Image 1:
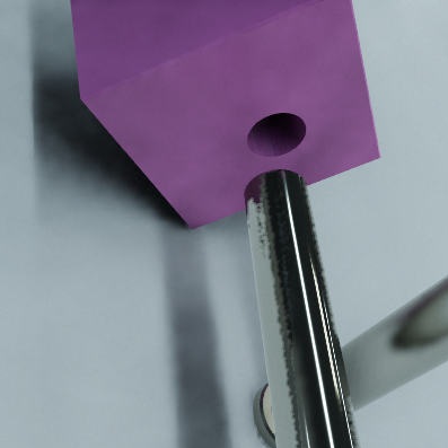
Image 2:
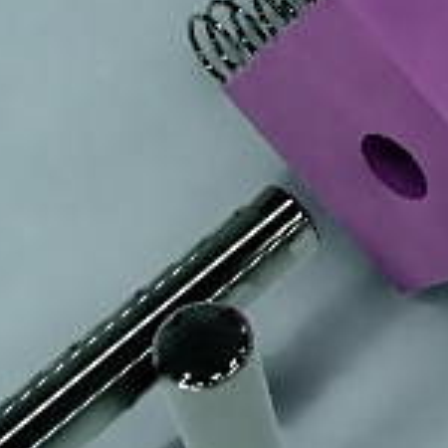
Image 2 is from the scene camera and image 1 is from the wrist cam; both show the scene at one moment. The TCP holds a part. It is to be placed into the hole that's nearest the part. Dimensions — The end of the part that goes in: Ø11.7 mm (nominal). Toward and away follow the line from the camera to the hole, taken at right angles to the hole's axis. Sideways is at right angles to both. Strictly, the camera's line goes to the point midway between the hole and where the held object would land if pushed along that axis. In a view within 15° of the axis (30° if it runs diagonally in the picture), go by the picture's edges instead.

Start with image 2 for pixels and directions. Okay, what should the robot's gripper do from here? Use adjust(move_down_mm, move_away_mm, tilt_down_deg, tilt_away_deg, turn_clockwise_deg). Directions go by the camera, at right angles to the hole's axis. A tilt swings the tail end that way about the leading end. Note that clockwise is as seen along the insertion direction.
adjust(5.2, -2.3, 4, -5, 0)
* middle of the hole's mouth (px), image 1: (276, 135)
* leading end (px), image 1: (275, 187)
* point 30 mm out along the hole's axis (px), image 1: (317, 259)
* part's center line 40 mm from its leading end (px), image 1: (310, 399)
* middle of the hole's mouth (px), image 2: (393, 167)
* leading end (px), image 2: (295, 213)
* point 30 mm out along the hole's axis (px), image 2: (256, 302)
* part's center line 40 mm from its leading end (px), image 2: (76, 397)
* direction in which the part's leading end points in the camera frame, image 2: [0.73, -0.58, 0.36]
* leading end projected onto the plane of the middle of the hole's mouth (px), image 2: (364, 147)
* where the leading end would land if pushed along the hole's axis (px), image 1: (256, 126)
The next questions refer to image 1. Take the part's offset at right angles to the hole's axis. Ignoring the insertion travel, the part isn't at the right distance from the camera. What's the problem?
It's too close to the camera.
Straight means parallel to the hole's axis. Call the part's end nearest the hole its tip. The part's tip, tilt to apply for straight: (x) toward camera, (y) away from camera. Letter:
x
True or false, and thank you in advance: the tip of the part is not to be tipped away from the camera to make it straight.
True
